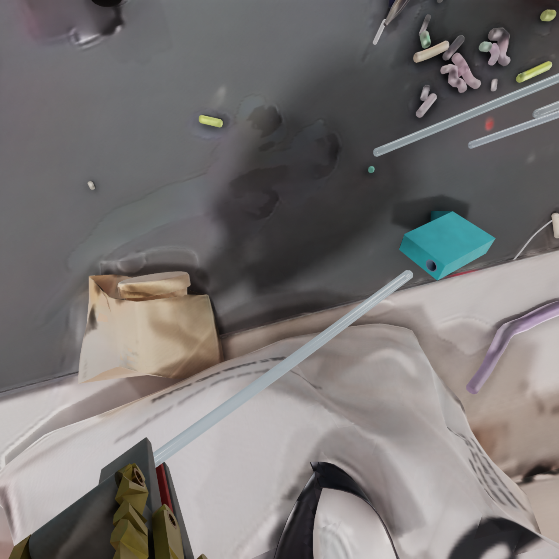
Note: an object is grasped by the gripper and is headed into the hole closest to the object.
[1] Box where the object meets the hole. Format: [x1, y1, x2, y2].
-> [350, 220, 450, 320]
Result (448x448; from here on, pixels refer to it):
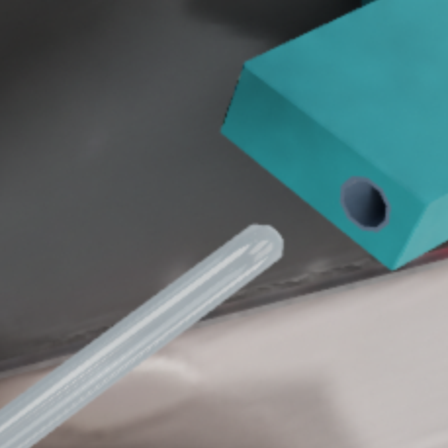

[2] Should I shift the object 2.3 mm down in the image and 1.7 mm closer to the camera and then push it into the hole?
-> Not yet. Tilt the object's tail end 7° up in the image, pivoting on its leading end. Then make that move, and slide it straight in.

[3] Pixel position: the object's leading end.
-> (273, 236)

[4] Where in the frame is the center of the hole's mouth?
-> (364, 204)

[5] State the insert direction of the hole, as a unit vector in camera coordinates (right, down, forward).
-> [0.86, -0.39, 0.32]

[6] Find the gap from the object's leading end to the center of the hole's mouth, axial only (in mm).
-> 16.9

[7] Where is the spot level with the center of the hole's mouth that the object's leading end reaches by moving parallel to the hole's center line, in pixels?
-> (349, 195)

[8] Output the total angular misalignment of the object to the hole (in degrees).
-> 7
